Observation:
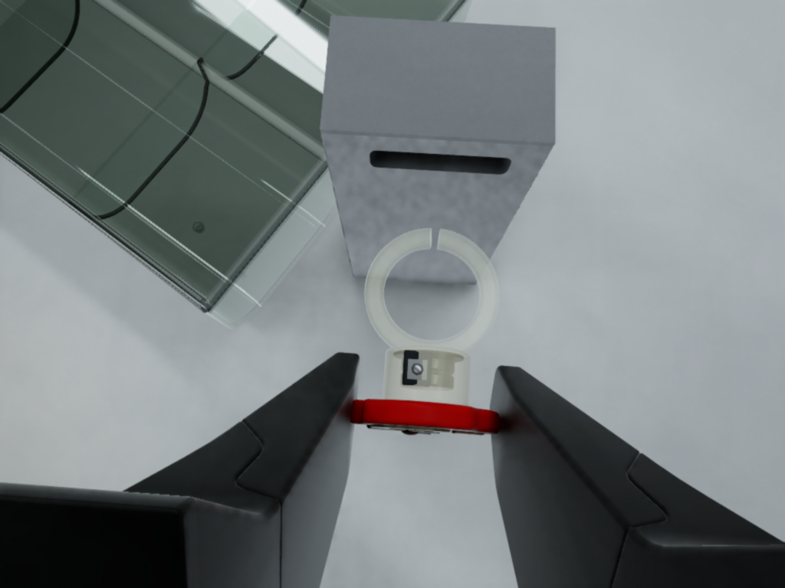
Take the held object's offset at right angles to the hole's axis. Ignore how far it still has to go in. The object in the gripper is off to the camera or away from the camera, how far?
To the camera, 5 mm.
